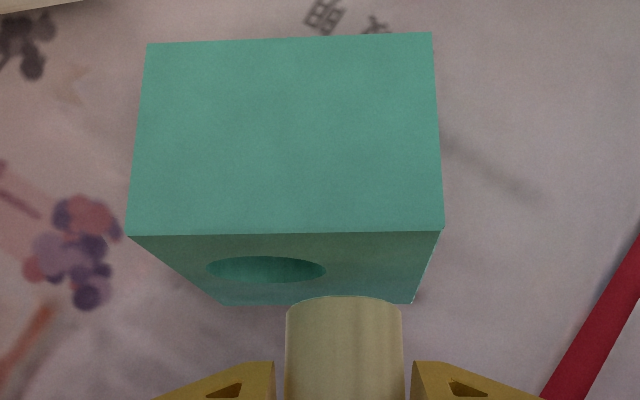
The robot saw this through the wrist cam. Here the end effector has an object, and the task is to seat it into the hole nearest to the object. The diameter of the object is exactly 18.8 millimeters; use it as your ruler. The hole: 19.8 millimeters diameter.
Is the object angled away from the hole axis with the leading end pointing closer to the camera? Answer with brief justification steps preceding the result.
Leading end at (343, 311)
10 mm back along its center line: (344, 373)
If it were straight, that would be at (344, 374)
The difference has a component of 0.7 px closer to the camera
At about 0.55 px/mm, that's 0.7 / 0.55 = 1.3 mm
Its rear end leans asin(1.3 / 10) = 7° that way, so its leading end points farther from the camera
=> No
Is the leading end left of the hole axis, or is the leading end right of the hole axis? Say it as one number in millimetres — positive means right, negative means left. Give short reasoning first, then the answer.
Leading end at (343, 311), hole at (266, 270)
Gap along the axis ≈ 6.3 mm
Pushed straight in, it lands at (343, 274)
Its miss has a component of 77.0 px right
Scale that way ≈ 5.97 px/mm
Offset = 77.0 / 5.97 = 12.9 mm
=> 12.9
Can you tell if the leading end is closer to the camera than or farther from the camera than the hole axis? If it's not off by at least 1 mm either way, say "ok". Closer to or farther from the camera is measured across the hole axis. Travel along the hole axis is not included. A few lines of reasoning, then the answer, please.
Leading end at (343, 311), hole at (266, 270)
Gap along the axis ≈ 6.3 mm
Pushed straight in, it lands at (343, 274)
Its miss has a component of 2.3 px farther from the camera
Scale that way ≈ 1.32 px/mm
Offset = 2.3 / 1.32 = 1.7 mm
=> Farther
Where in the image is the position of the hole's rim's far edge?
(269, 283)
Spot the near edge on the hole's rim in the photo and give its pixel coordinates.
(262, 255)
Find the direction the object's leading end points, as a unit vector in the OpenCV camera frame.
[0.01, -0.89, 0.45]
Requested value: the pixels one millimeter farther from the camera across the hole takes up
1.4
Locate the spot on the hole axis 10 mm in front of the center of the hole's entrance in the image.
(264, 332)
